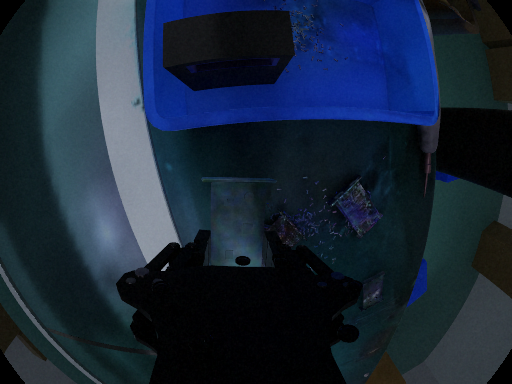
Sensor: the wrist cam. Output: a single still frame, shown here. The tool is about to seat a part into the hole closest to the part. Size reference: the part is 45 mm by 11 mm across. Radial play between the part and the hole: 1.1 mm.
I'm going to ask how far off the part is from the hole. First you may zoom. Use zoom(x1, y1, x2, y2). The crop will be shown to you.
zoom(50, 10, 360, 320)
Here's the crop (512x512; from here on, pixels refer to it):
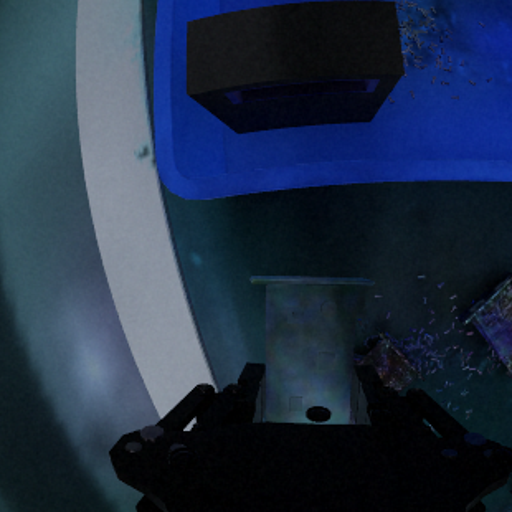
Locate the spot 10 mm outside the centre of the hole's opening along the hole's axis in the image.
[304, 114]
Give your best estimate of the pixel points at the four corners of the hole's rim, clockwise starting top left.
[232, 92], [371, 79], [366, 91], [240, 102]
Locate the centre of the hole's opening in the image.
[302, 89]
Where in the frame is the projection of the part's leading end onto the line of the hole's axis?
[317, 278]
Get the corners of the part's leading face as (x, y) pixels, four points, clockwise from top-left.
[250, 275], [364, 277], [374, 281], [251, 278]
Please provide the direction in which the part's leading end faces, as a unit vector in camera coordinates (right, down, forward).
[0.05, -0.99, -0.16]
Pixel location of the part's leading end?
[312, 278]
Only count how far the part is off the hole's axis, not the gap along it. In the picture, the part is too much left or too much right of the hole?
Too much left
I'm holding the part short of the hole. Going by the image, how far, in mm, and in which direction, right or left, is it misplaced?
1.8 mm, left
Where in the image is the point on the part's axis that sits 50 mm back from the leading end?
[308, 402]
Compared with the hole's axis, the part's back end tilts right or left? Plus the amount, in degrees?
Left, 8°
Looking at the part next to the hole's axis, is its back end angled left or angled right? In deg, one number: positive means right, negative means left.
-8
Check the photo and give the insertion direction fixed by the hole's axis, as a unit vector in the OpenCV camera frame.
[-0.07, -0.95, -0.29]
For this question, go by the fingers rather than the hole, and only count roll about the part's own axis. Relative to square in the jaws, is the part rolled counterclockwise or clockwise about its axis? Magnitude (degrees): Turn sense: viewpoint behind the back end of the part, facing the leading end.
Clockwise, 12°
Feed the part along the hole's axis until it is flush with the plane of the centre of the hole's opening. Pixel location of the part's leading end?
[297, 90]
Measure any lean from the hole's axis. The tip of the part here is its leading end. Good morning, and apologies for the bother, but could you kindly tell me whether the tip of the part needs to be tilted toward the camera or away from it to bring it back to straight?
Toward
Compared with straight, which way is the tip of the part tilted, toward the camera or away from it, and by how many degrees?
Away from the camera, 7°
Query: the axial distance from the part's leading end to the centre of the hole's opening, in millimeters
69.6 mm
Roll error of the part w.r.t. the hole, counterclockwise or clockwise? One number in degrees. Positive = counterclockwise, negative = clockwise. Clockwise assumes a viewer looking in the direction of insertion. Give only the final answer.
-14
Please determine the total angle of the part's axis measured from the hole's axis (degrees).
11°
